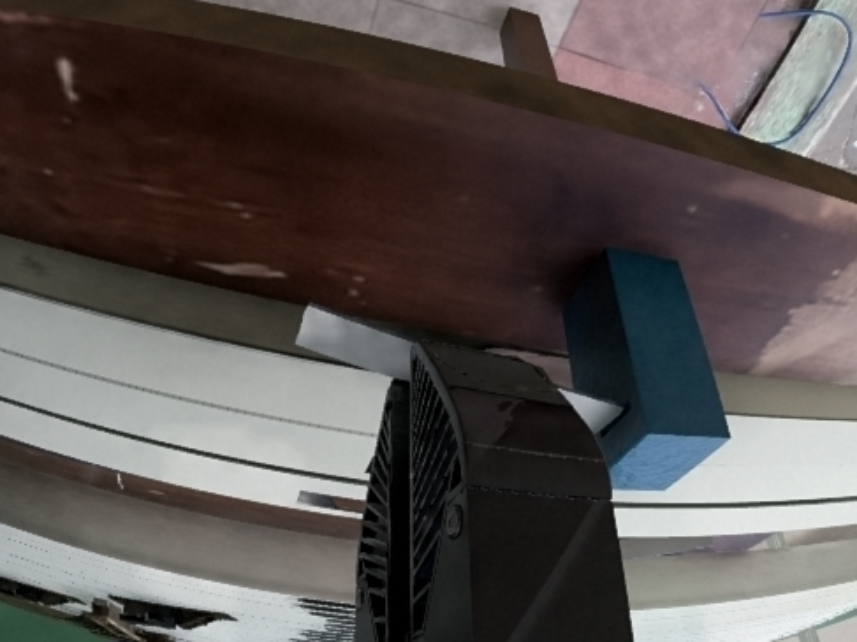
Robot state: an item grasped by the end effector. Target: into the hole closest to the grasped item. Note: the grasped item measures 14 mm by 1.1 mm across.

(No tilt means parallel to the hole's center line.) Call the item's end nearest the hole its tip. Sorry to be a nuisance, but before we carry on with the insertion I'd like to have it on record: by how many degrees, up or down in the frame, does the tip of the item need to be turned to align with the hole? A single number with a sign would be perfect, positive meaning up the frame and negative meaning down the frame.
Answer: +8.9°
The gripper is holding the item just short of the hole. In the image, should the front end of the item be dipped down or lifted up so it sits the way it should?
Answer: up
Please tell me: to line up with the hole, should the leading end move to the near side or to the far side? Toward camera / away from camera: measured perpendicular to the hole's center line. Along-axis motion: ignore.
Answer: far side
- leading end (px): [609, 421]
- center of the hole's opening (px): [615, 420]
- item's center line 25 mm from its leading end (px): [516, 394]
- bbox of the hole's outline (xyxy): [600, 399, 631, 438]
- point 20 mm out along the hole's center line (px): [539, 412]
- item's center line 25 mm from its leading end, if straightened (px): [512, 411]
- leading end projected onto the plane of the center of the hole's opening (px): [618, 421]
